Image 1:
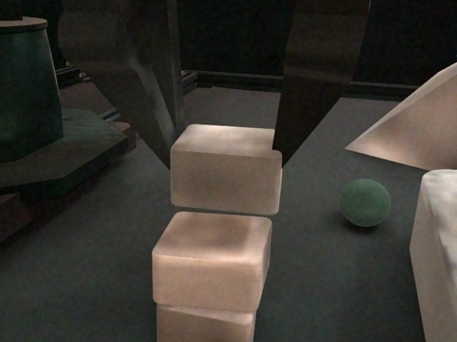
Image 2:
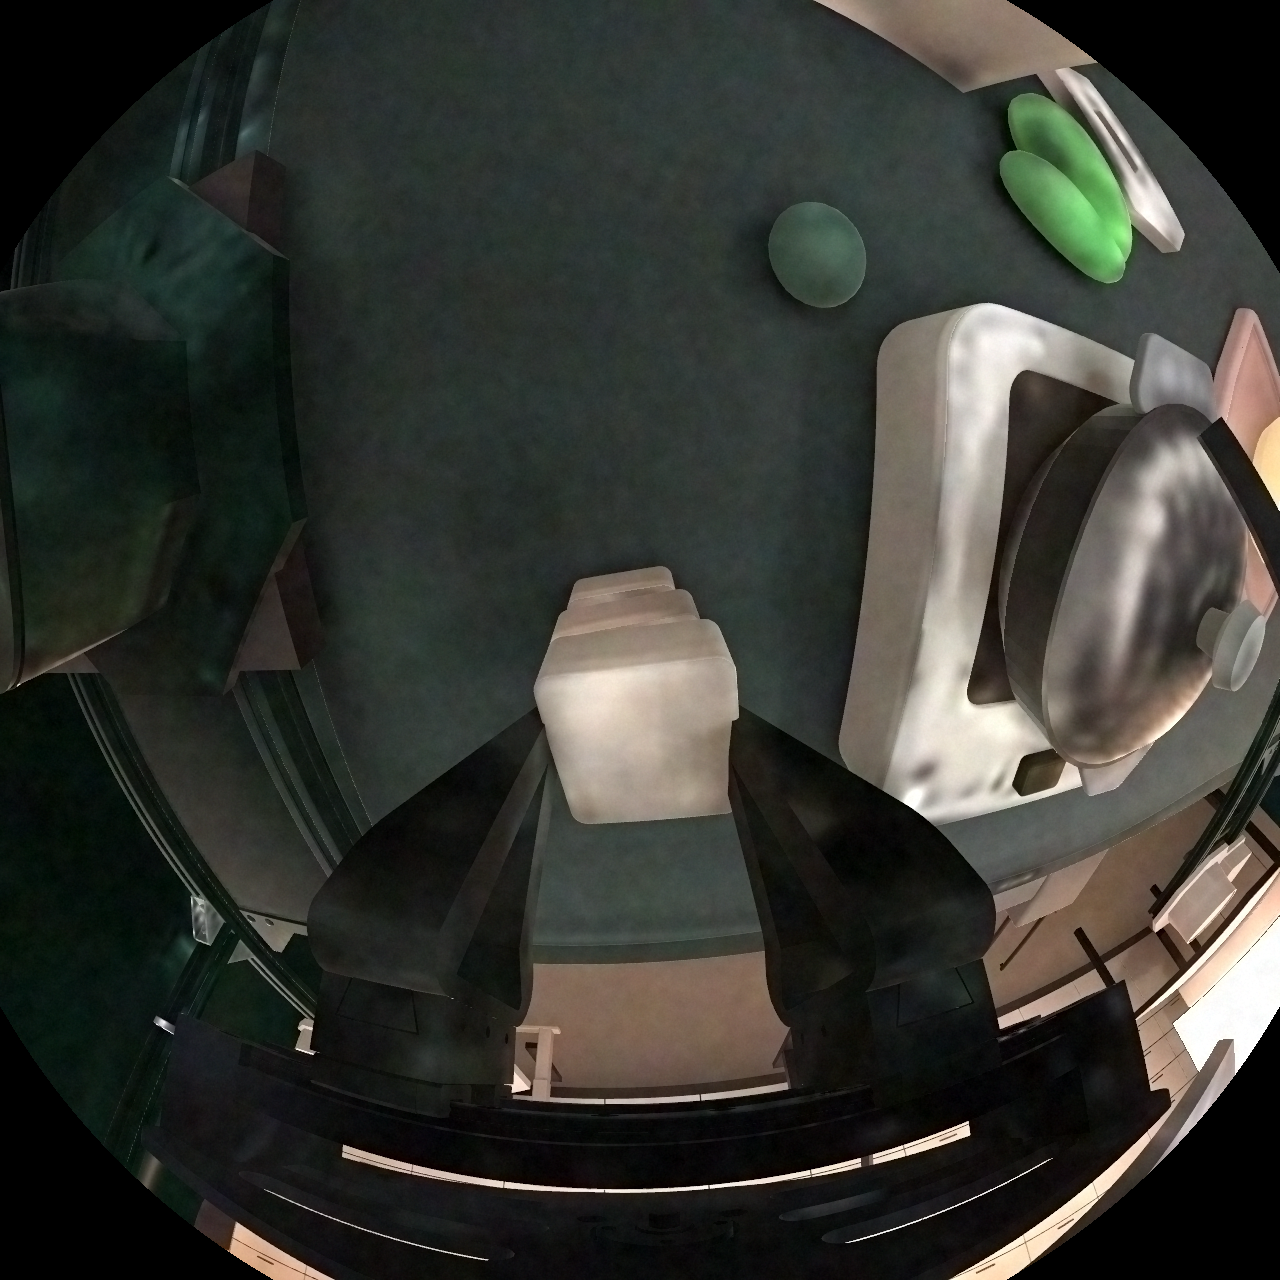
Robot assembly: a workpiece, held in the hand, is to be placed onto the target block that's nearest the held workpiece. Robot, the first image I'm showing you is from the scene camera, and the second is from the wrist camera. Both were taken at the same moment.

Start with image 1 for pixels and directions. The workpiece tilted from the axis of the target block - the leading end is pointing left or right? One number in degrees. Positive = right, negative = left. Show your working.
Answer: Leading end at x=228, y=192
20 mm back along its center line: x=229, y=142
If it were straight, that would be at x=230, y=143
The difference has a component of 0.2 px left
At about 2.66 px/mm, that's 0.2 / 2.66 = 0.1 mm
Its tail end leans asin(0.1 / 20) = 0° that way
Answer: 0
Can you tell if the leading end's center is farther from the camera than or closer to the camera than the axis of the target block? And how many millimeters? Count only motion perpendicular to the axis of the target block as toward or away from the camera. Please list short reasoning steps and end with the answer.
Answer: Image 1: leading end at x=228, y=192, target block at x=216, y=232
Image 2: leading end at x=643, y=702, target block at x=631, y=691
Let g be the gap along the axis, d the offset away from image 1's camera, and s the offset to the right in image 1
s ≈ 4.1 mm
In image 1 it looks 15.6 mm out along the axis: 0.89 g + 0.45 d - 0.01 s = 15.6
In image 2 it looks 3.0 mm out along the axis: 0.51 g - 0.83 d - 0.22 s = 3.0
Solving: g = 15.2 mm, d = 4.7 mm
Answer: 4.7 mm farther
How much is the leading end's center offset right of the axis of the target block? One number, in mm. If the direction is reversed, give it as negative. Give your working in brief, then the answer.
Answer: Leading end at x=228, y=192, target block at x=216, y=232
Gap along the axis ≈ 15.2 mm
Pushed straight on, it lands at x=226, y=227
Its miss has a component of 10.5 px right
Scale that way ≈ 2.54 px/mm
Offset = 10.5 / 2.54 = 4.1 mm
Answer: 4.1
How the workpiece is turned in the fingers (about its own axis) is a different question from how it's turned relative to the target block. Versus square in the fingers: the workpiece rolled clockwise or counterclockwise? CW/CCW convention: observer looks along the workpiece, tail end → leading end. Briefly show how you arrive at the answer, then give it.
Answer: Across its leading end, its midline runs from x=177, y=188 to x=279, y=196
Square in the fingers, that would run from x=179, y=186 to x=279, y=198
So it's rolled about 7° counterclockwise
Answer: Counterclockwise
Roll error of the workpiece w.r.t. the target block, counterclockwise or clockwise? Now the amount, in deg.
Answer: 1 deg clockwise
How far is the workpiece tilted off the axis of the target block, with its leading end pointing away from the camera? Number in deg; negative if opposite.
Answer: -2
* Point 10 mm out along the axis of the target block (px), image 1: x=216, y=209
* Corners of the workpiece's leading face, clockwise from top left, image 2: x=545, y=637, x=718, y=613, x=729, y=758, x=580, y=777
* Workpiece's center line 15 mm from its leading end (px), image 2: x=645, y=737
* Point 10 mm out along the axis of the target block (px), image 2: x=632, y=710
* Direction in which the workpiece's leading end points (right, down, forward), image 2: [-0.01, -0.39, 0.92]
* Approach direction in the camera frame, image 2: [-0.03, -0.42, 0.91]
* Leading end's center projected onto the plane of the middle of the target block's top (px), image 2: x=641, y=673
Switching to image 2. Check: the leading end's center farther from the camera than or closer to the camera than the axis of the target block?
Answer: Closer
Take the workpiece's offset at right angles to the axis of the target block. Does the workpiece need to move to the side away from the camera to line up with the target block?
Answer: Yes
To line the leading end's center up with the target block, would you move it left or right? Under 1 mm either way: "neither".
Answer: Left
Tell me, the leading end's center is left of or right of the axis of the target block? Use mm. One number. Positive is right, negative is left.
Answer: 2.9
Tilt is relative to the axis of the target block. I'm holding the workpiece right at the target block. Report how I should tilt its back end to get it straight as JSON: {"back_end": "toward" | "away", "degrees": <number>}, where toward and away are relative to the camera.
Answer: {"back_end": "away", "degrees": 2}
